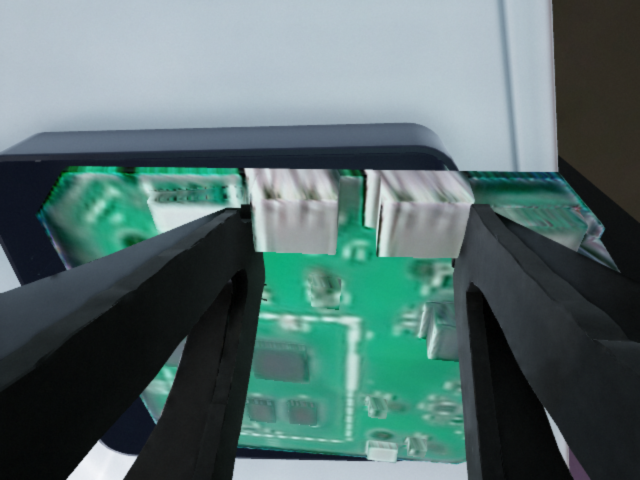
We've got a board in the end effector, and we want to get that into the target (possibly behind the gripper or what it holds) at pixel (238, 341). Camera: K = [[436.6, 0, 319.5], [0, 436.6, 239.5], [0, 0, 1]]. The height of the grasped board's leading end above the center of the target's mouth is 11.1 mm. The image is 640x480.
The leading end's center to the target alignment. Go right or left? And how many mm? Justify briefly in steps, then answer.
Leading end at (314, 353), target at (238, 341)
Gap along the axis ≈ 11.1 mm
Pushed straight in, it lands at (316, 322)
Its miss has a component of 73.1 px right
Scale that way ≈ 3.69 px/mm
Offset = 73.1 / 3.69 = 19.8 mm
Answer: Left, 19.8 mm

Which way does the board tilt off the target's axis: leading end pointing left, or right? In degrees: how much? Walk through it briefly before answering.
Leading end at (314, 353)
10 mm back along its center line: (309, 390)
If it were straight, that would be at (311, 386)
The difference has a component of 0.8 px left
At about 4.41 px/mm, that's 0.8 / 4.41 = 0.2 mm
Its rear end leans asin(0.2 / 10) = 1° that way, so its leading end points right
Answer: Right, 1°

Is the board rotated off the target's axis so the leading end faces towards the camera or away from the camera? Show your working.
Leading end at (314, 353)
10 mm back along its center line: (309, 390)
If it were straight, that would be at (311, 386)
The difference has a component of 4.8 px away from the camera
At about 3.01 px/mm, that's 4.8 / 3.01 = 1.6 mm
Its rear end leans asin(1.6 / 10) = 9° that way, so its leading end points towards the camera
Answer: Towards

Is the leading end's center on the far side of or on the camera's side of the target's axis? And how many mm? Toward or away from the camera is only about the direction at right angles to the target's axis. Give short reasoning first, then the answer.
Leading end at (314, 353), target at (238, 341)
Gap along the axis ≈ 11.1 mm
Pushed straight in, it lands at (316, 322)
Its miss has a component of 32.3 px towards the camera
Scale that way ≈ 2.71 px/mm
Offset = 32.3 / 2.71 = 11.9 mm
Answer: Camera's side, 11.9 mm
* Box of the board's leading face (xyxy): [14, 165, 625, 462]
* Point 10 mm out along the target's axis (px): (230, 369)
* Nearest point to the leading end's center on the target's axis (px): (229, 372)
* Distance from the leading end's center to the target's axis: 23.1 mm
